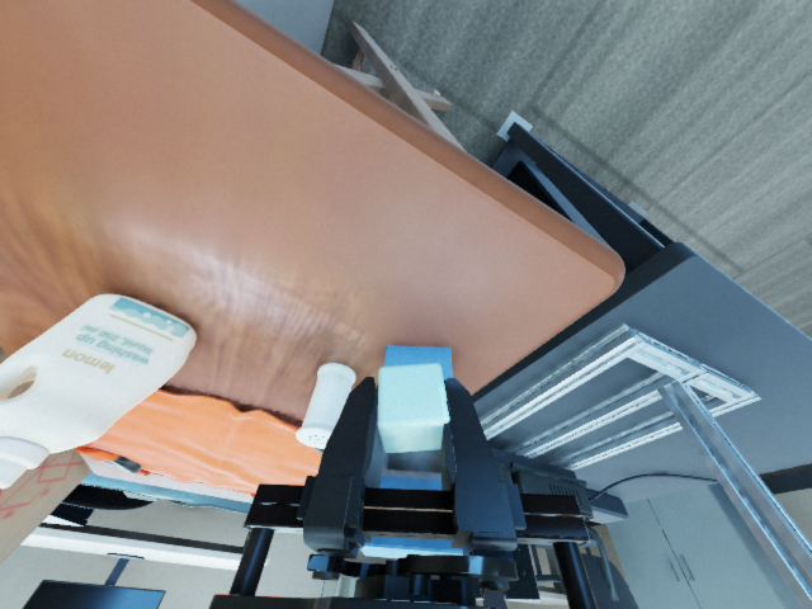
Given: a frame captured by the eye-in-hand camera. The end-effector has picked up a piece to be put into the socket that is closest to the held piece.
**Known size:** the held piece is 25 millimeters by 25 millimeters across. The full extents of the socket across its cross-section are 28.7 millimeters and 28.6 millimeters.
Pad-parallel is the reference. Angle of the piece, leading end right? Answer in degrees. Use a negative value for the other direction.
0
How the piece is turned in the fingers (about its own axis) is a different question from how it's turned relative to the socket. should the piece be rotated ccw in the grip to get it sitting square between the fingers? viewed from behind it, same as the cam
no
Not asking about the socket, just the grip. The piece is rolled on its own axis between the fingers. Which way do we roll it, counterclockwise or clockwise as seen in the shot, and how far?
Clockwise, 5°
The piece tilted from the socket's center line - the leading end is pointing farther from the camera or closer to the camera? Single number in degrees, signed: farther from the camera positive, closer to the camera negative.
1
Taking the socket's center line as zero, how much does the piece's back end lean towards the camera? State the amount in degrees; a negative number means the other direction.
1
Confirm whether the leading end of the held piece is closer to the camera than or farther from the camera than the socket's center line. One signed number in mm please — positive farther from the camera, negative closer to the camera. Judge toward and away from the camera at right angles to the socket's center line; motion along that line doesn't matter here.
-4.5
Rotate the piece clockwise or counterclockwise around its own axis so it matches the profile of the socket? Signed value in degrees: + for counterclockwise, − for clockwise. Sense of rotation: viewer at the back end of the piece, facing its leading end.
-7
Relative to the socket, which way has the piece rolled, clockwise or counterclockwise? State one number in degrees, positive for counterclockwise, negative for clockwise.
7
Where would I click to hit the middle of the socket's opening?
(415, 440)
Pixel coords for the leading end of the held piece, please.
(413, 421)
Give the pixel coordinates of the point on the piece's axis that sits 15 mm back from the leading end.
(412, 404)
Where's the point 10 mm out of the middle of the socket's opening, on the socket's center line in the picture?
(415, 431)
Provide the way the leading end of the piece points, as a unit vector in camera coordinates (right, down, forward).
[0.04, 0.73, 0.68]
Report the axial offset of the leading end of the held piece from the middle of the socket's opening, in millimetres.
29.7
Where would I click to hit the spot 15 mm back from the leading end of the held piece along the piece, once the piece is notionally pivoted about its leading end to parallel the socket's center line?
(412, 403)
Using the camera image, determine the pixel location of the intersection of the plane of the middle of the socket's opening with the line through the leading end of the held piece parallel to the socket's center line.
(414, 449)
